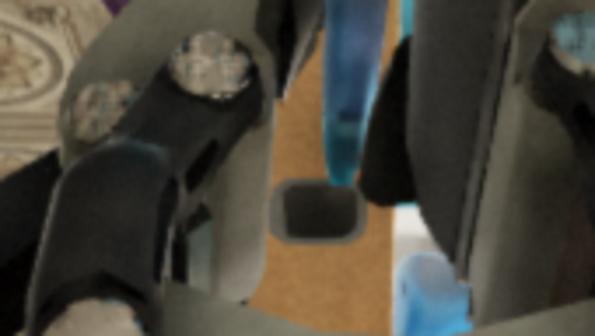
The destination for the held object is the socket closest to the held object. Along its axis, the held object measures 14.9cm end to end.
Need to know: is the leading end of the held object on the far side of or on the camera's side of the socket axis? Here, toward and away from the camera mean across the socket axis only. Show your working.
Leading end at (341, 182), socket at (318, 210)
Gap along the axis ≈ 7.3 mm
Pushed straight in, it lands at (342, 201)
Its miss has a component of 6.7 px away from the camera
Scale that way ≈ 6.02 px/mm
Offset = 6.7 / 6.02 = 1.1 mm
Answer: far side
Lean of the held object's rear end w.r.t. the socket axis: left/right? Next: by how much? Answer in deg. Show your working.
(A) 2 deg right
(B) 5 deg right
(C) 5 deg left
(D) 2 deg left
Leading end at (341, 182)
30 mm back along its center line: (351, 65)
If it were straight, that would be at (336, 90)
The difference has a component of 16.7 px right
At about 7.09 px/mm, that's 16.7 / 7.09 = 2.4 mm
Its rear end leans asin(2.4 / 30) = 5° that way, so its leading end points left
Answer: B
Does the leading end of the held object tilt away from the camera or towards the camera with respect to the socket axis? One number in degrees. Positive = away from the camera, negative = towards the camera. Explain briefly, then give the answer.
If it were straight, the held object would be seen about 24° from end-on
It's seen about 32° from end-on
Its rear end leans 32 - 24 = 8° away from the camera, so its leading end points towards the camera
Answer: -8
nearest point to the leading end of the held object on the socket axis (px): (316, 191)
